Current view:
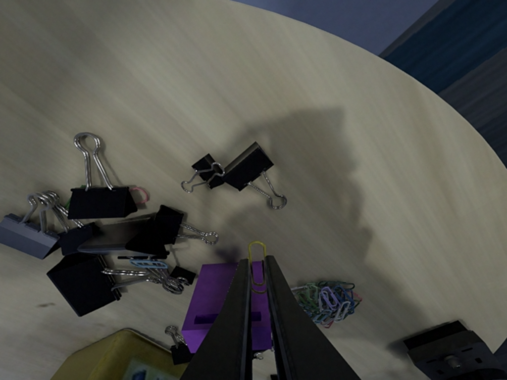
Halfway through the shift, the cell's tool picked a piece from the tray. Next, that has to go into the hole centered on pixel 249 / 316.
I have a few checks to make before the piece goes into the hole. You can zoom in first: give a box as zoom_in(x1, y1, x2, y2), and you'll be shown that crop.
zoom_in(210, 230, 320, 340)
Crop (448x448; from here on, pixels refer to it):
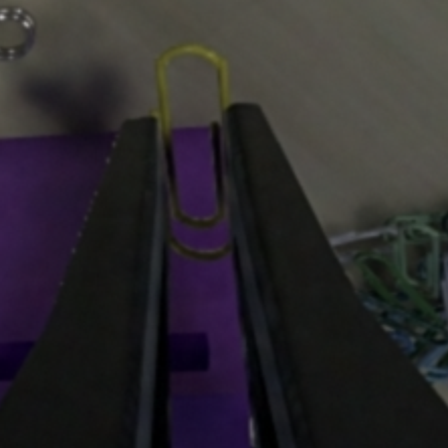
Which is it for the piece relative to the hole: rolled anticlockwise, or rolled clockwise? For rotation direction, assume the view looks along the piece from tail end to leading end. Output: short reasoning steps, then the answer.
Across its leading end, its midline runs from (178, 256) to (226, 261)
Matched to the hole, that would run from (178, 260) to (226, 257)
So it's rolled about 9° clockwise
=> clockwise
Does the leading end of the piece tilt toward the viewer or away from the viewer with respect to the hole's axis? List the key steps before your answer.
If it were straight, the piece would be seen about 33° from end-on
It's seen about 36° from end-on
Its tail end leans 36 - 33 = 3° away from the viewer, so its leading end points toward the viewer
=> toward
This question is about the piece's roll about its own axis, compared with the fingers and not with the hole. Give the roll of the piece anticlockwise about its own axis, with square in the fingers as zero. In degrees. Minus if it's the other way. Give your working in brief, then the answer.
Across its leading end, its midline runs from (178, 256) to (226, 261)
Square in the fingers, that would run from (178, 261) to (226, 256)
So it's rolled about 10° clockwise
=> -10
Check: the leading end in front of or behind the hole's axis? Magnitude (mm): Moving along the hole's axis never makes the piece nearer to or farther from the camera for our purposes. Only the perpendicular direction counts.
behind, 5.5 mm
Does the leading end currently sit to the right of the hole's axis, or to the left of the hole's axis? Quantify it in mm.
right, 8.1 mm
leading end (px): (202, 259)
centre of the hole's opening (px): (160, 353)
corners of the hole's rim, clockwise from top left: (111, 336), (209, 331), (211, 370), (108, 375)
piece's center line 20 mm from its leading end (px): (194, 163)
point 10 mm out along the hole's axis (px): (154, 313)
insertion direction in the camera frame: [0.07, 0.90, 0.42]
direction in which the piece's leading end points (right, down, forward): [0.07, 0.92, 0.38]
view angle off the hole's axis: 28°
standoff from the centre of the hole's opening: 12.4 mm
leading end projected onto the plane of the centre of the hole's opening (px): (206, 307)
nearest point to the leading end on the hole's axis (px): (153, 304)
